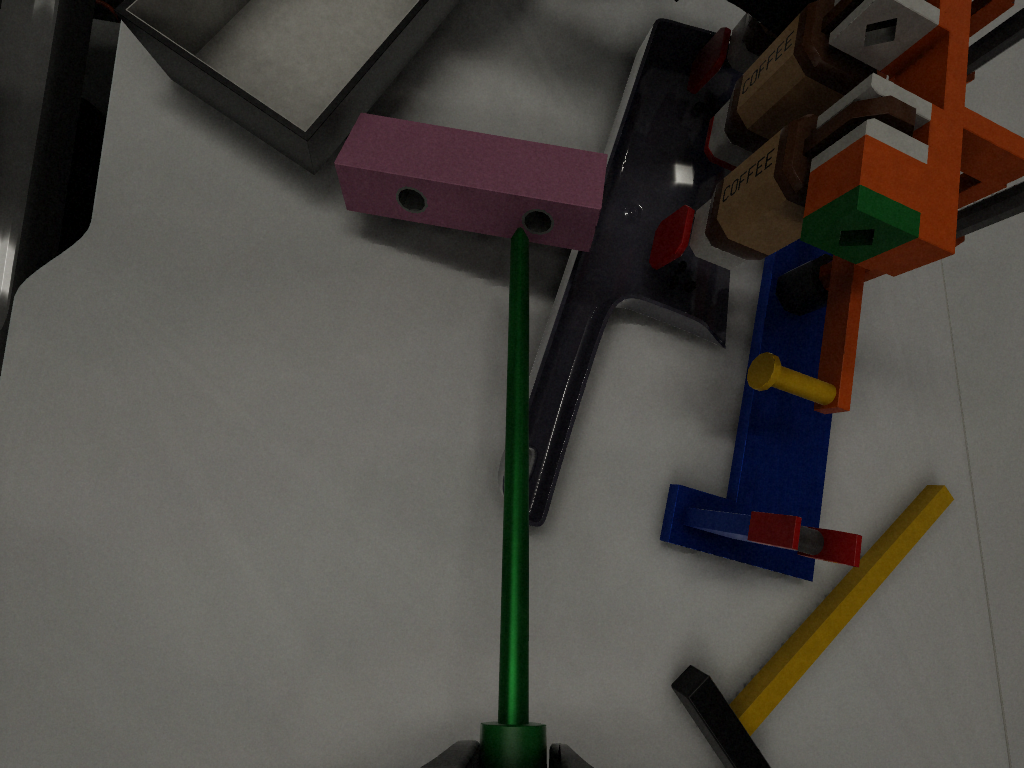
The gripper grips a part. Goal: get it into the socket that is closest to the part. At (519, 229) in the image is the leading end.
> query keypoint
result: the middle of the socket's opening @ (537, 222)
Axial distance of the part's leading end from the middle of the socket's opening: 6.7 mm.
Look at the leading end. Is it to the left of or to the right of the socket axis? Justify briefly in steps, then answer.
Leading end at (519, 229), socket at (537, 222)
Gap along the axis ≈ 6.7 mm
Pushed straight in, it lands at (522, 220)
Its miss has a component of 15.8 px to the left
Scale that way ≈ 1.99 px/mm
Offset = 15.8 / 1.99 = 7.9 mm
Answer: left

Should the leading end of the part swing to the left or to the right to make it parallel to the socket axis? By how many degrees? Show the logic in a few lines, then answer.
Leading end at (519, 229)
50 mm back along its center line: (518, 308)
If it were straight, that would be at (502, 307)
The difference has a component of 16.7 px to the right
At about 2.23 px/mm, that's 16.7 / 2.23 = 7.5 mm
Its tail end leans asin(7.5 / 50) = 9° that way, so its leading end points to the left
Answer: right, 9°
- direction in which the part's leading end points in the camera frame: [0.02, -0.86, 0.50]
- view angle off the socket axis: 42°
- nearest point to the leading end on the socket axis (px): (535, 231)
